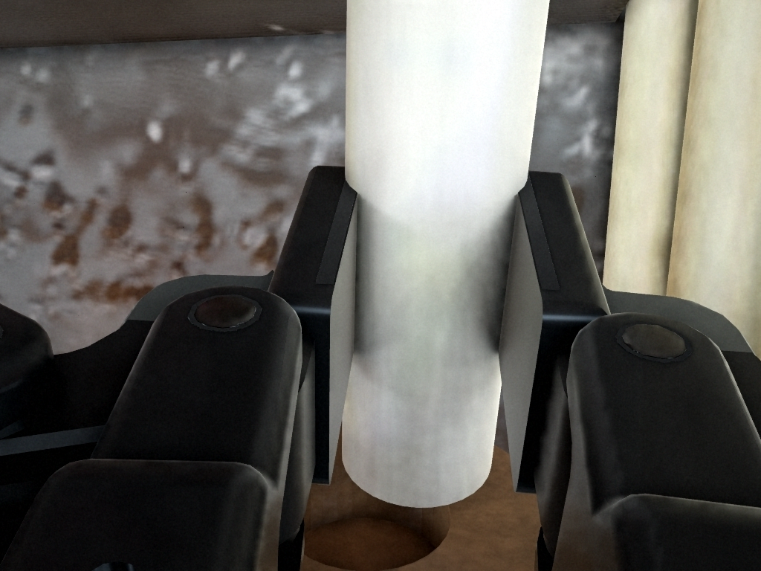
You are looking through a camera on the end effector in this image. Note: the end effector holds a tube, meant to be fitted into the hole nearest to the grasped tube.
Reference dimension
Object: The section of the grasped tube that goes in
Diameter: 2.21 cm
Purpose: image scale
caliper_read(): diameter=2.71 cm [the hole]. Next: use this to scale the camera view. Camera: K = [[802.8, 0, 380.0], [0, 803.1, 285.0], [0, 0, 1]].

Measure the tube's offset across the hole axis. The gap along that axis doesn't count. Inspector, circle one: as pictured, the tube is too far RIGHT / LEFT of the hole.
Right

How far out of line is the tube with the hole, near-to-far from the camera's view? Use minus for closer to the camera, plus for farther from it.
-3.2 mm

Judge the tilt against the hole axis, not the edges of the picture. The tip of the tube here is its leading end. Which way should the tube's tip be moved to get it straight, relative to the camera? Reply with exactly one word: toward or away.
toward
